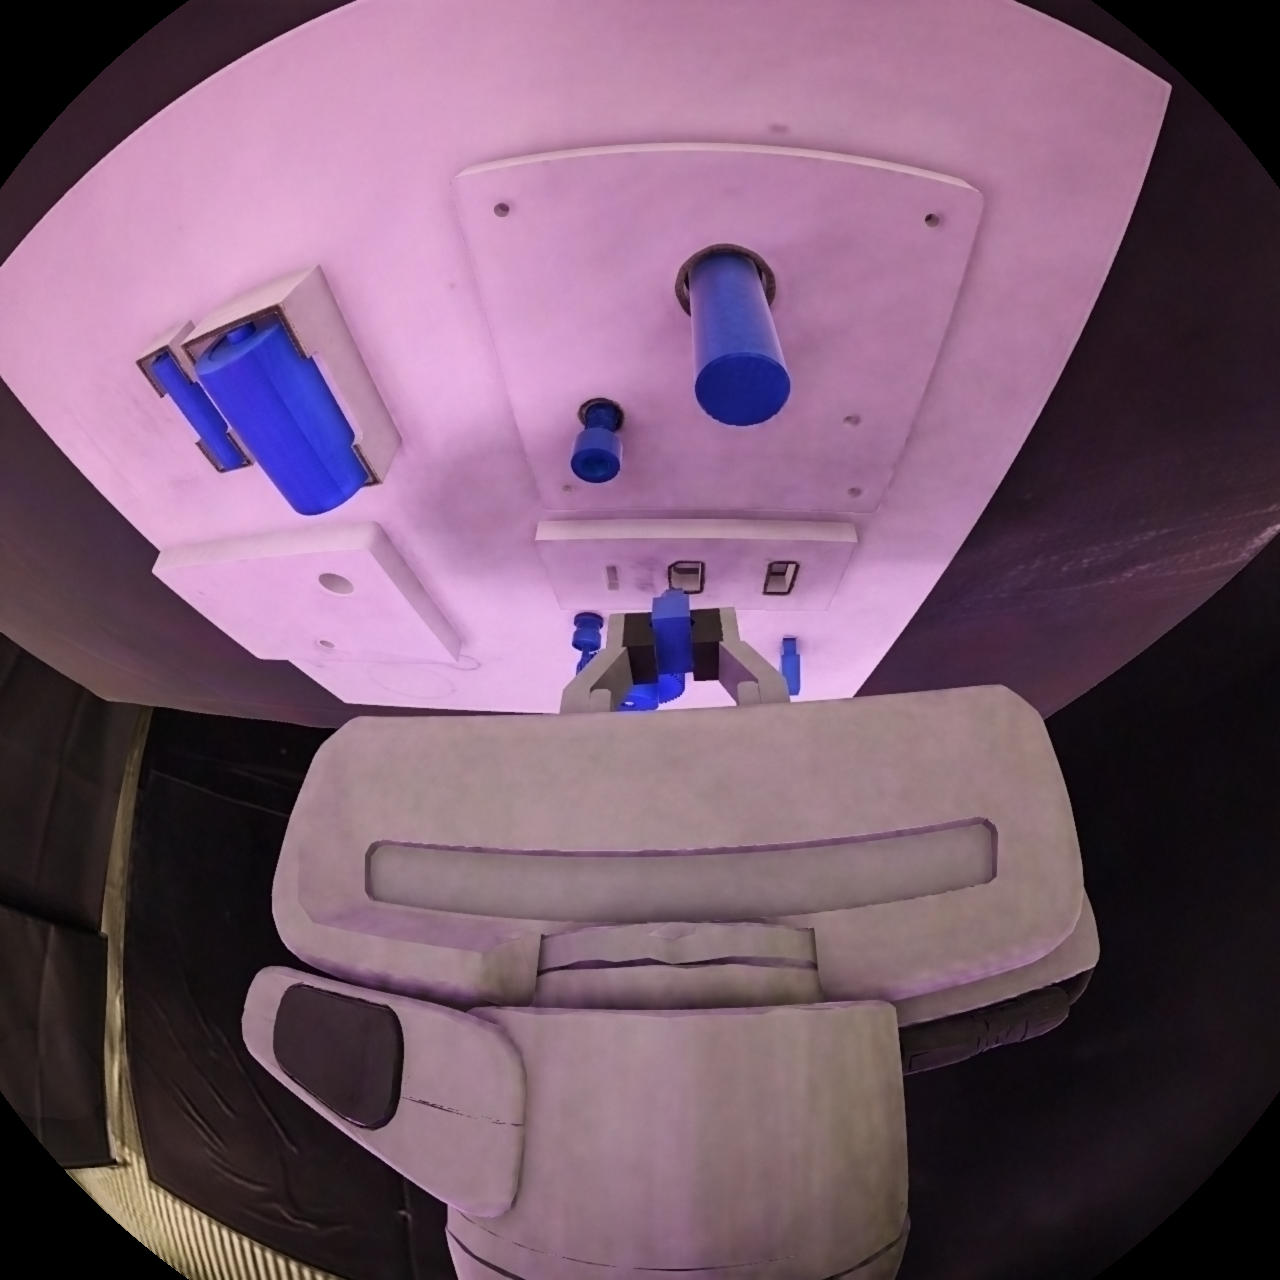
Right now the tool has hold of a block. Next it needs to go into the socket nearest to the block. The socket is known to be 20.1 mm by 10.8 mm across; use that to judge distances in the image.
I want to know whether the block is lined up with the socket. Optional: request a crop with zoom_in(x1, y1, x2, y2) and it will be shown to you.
zoom_in(560, 470, 780, 690)
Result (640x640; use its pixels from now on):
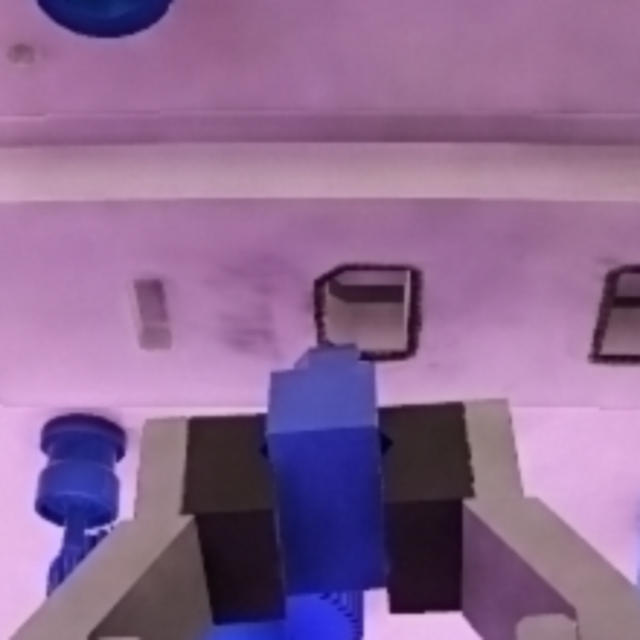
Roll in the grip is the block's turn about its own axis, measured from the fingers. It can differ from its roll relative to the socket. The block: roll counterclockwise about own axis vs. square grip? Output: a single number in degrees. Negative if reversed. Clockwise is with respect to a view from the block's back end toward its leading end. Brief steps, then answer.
Across its leading end, its midline runs from (299, 408) to (363, 402)
Square in the fingers, that would run from (299, 407) to (363, 403)
So it's rolled about 2° counterclockwise
Final answer: 2
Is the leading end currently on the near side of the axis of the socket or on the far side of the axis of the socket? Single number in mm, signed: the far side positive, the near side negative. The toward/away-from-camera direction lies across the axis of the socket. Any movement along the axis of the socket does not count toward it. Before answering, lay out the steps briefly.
Leading end at (331, 405), socket at (367, 314)
Gap along the axis ≈ 18.1 mm
Pushed straight in, it lands at (332, 284)
Its miss has a component of 30.1 px to the near side
Scale that way ≈ 4.32 px/mm
Offset = 30.1 / 4.32 = 7.0 mm
Final answer: -7.0
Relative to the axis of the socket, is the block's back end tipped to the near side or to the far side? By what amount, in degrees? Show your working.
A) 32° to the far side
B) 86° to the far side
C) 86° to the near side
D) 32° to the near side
If it were straight, the block would be seen about 60° from end-on
It's seen about 28° from end-on
Its back end leans 60 - 28 = 32° to the near side, so its leading end points to the far side
Final answer: D
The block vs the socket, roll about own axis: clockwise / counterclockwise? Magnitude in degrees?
5° counterclockwise
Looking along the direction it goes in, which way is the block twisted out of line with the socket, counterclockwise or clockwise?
It's twisted 5° counterclockwise out of line.
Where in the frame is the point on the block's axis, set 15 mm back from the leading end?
(331, 465)
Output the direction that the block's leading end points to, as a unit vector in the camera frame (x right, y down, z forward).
[0.05, -0.51, 0.86]
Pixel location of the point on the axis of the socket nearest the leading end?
(368, 433)
